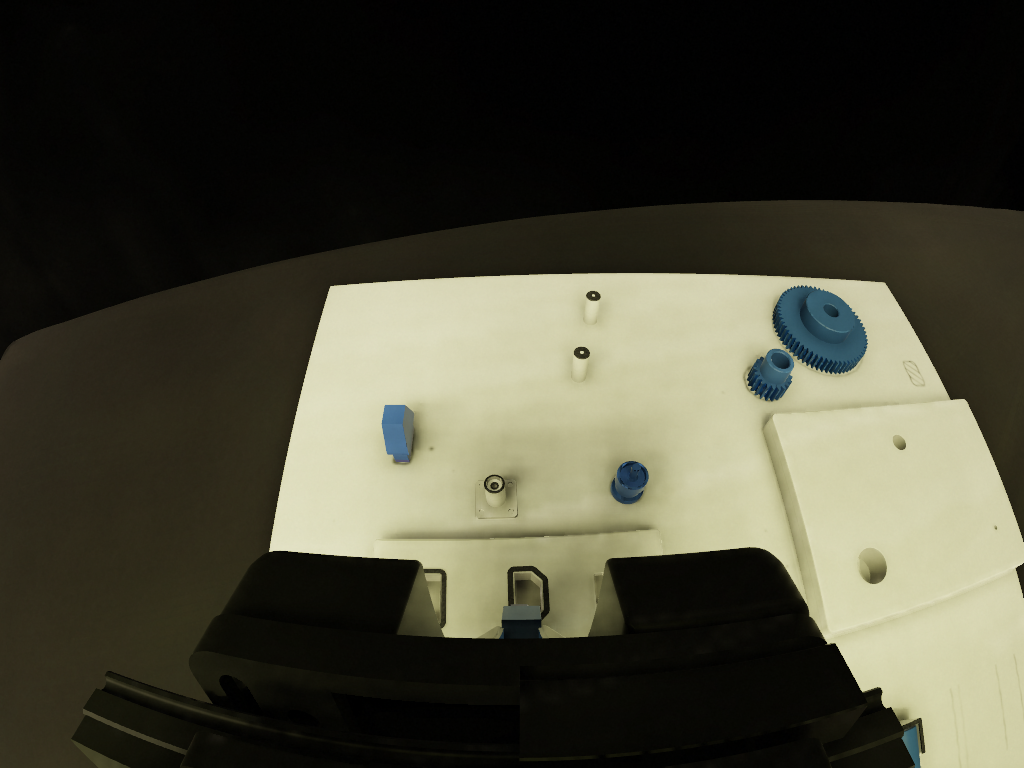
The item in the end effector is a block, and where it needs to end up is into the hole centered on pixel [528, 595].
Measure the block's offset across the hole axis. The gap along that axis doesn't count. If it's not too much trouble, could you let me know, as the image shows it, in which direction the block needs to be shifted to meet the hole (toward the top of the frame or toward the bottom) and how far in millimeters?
Toward the top of the frame, 12.9 mm
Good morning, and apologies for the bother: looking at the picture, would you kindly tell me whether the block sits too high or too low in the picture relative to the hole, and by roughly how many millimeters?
Too low, by 12.9 mm
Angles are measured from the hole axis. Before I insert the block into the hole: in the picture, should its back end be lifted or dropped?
Lifted
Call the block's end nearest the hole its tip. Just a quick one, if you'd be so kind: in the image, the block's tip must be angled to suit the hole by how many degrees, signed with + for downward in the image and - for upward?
+26°
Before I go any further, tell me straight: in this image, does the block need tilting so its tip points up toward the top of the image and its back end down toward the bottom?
No
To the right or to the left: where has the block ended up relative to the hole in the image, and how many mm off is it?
To the left, 2.5 mm
